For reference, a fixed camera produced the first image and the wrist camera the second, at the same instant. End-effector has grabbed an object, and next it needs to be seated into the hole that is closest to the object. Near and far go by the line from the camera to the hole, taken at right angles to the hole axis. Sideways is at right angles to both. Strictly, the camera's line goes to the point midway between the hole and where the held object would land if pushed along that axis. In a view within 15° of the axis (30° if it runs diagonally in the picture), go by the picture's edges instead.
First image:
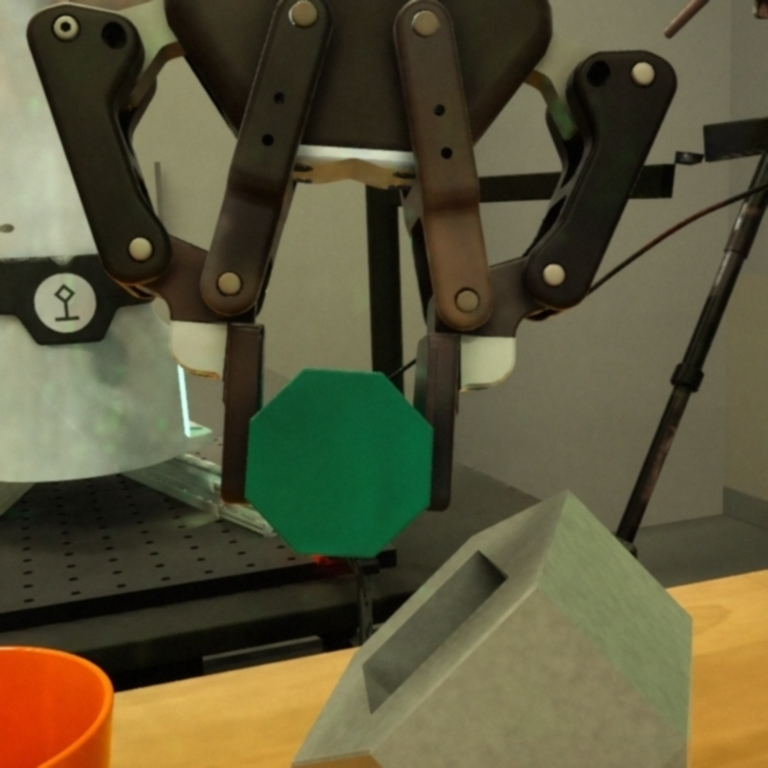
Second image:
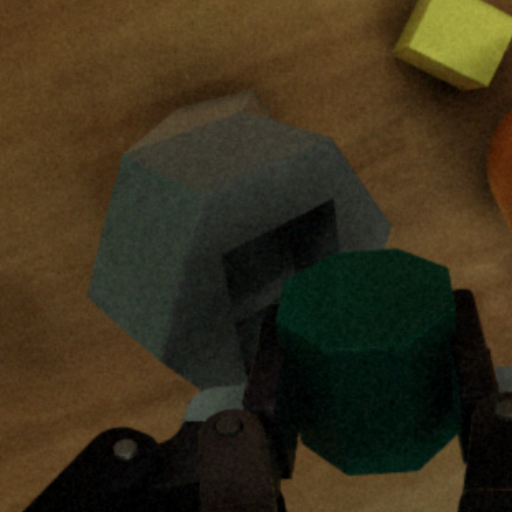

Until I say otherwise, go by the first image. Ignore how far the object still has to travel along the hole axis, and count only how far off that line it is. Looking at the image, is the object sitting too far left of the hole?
No

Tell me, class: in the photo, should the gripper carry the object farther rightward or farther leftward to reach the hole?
It should carry it farther leftward.

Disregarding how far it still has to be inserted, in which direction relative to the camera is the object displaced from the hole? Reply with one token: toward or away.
toward

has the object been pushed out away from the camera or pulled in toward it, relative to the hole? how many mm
pulled in toward the camera, 2.6 mm
